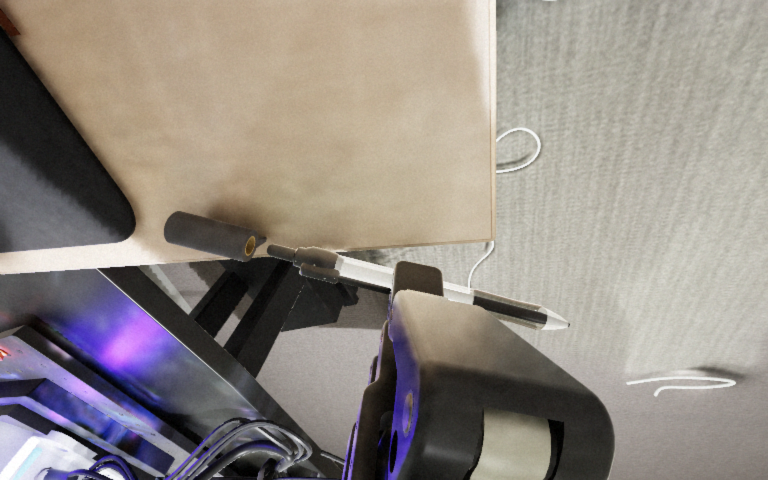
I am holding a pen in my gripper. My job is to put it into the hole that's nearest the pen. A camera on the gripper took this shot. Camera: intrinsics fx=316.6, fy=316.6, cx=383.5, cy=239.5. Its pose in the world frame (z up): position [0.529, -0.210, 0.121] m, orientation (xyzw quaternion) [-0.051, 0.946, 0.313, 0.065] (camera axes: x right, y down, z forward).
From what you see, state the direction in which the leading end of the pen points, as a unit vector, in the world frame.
[0.99, -0.14, 0.00]
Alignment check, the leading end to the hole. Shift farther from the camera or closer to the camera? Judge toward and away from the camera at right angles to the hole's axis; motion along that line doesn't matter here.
closer
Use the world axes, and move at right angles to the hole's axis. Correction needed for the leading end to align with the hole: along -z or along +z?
+z
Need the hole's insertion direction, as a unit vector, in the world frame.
[0.99, -0.13, 0.00]
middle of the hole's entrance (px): [250, 245]
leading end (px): [268, 249]
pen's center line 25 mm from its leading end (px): [320, 262]
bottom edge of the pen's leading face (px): [266, 255]
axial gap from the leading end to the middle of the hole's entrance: 8 mm
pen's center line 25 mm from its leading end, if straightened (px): [320, 262]
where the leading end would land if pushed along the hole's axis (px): [252, 245]
